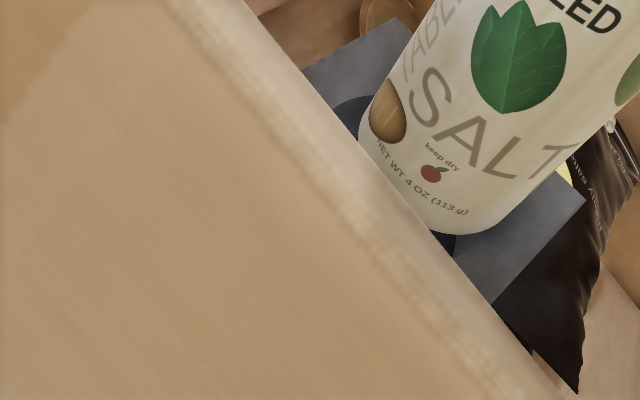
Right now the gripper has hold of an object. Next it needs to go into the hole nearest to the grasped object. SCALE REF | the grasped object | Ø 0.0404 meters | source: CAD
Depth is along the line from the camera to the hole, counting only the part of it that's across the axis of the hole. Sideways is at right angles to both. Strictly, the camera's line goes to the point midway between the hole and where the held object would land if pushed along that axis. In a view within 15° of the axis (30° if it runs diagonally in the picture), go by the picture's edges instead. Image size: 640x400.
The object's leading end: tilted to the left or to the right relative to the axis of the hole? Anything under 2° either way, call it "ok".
ok

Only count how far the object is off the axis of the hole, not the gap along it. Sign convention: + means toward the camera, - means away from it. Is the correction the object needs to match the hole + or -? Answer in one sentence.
The correction is +.

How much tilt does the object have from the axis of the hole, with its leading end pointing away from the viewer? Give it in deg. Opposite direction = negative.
-1

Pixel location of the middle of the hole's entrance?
(405, 173)

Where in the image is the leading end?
(434, 163)

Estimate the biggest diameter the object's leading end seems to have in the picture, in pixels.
170 px

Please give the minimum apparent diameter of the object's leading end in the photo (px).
120 px

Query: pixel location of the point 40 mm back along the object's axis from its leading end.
(530, 46)

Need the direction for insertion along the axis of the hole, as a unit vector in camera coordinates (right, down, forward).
[-0.32, 0.50, 0.80]

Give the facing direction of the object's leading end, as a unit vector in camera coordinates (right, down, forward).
[-0.33, 0.52, 0.79]

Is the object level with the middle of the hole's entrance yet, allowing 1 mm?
yes

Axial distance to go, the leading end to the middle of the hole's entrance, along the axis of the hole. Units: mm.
1 mm

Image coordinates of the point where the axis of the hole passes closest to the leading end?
(406, 170)

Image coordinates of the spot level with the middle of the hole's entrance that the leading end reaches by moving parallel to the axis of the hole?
(432, 165)

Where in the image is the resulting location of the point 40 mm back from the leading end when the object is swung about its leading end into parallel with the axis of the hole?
(529, 48)

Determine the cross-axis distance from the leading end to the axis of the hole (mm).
8 mm
